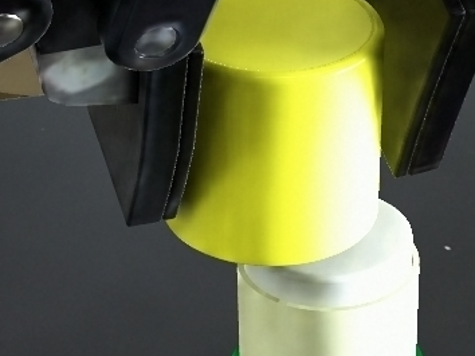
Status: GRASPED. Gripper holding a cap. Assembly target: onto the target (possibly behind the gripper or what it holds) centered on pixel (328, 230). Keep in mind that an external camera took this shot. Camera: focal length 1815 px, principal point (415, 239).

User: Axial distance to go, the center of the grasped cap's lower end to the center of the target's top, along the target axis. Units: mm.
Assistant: 8.1 mm

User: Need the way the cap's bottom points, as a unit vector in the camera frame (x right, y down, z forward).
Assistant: [-0.05, 0.83, 0.56]

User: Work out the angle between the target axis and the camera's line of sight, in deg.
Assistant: 57°

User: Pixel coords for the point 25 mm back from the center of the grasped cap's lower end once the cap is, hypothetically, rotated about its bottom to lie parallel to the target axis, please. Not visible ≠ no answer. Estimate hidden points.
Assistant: (268, 46)

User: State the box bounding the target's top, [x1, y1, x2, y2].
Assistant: [243, 186, 412, 277]

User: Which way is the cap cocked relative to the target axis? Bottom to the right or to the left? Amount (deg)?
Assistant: left, 1°

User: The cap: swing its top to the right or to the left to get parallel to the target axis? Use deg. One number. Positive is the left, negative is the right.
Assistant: 1

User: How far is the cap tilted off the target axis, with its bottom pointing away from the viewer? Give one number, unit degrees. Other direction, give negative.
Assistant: 1

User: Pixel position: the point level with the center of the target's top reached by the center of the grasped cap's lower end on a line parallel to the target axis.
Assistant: (271, 253)

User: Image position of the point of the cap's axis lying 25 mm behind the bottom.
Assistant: (271, 48)

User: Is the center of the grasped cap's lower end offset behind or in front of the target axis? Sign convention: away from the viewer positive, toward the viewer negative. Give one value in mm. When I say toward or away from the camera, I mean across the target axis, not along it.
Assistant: -6.0

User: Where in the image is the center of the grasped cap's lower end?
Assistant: (270, 205)
